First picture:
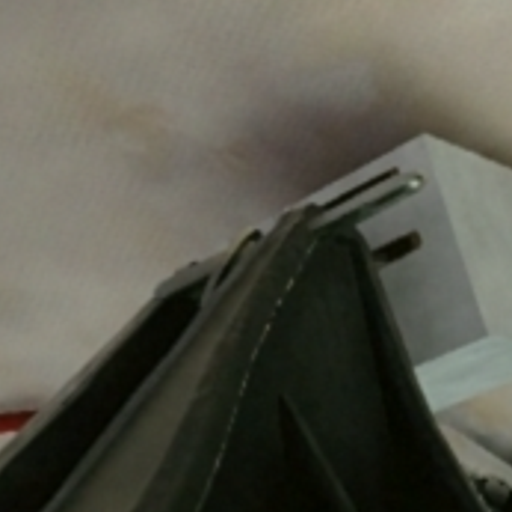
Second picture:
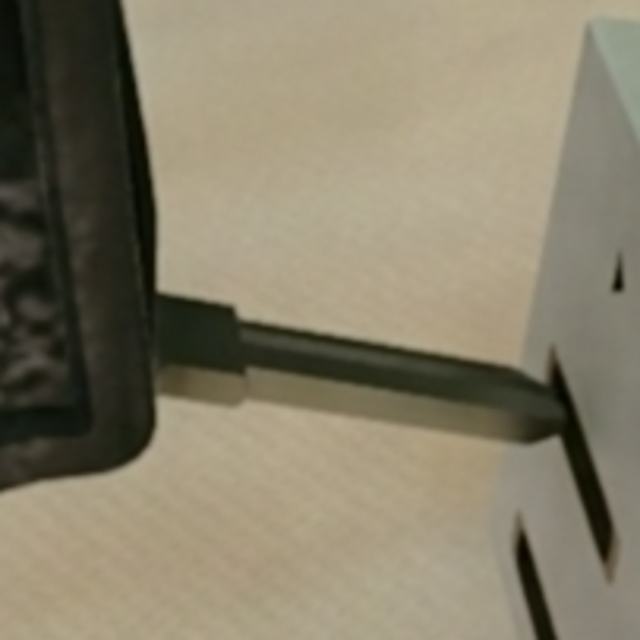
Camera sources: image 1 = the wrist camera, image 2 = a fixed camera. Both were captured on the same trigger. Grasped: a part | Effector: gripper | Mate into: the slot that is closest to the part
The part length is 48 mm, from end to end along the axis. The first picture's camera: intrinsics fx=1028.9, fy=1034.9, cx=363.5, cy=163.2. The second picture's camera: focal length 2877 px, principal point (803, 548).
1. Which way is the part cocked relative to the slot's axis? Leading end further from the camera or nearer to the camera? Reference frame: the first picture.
Further
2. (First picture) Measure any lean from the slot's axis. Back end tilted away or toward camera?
toward
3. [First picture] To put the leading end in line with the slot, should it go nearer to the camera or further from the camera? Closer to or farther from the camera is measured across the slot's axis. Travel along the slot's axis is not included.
Further
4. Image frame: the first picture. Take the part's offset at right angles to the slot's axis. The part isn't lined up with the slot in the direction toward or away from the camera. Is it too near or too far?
Too near
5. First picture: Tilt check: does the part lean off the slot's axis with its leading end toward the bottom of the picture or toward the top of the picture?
Up
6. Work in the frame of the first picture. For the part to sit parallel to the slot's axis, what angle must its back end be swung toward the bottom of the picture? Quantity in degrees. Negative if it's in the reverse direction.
-5.1
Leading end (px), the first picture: (379, 265)
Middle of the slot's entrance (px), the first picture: (367, 263)
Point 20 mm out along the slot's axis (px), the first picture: (294, 249)
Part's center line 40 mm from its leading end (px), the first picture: (224, 262)
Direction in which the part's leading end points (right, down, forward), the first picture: [0.52, 0.09, 0.85]
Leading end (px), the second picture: (558, 411)
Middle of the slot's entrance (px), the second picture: (579, 459)
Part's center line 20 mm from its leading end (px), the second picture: (205, 351)
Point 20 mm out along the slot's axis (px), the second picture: (218, 436)
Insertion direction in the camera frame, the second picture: [0.95, 0.05, 0.32]
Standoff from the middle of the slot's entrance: 1.0 mm
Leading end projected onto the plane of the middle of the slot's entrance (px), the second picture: (576, 412)
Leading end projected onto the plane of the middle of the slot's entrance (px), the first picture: (382, 265)
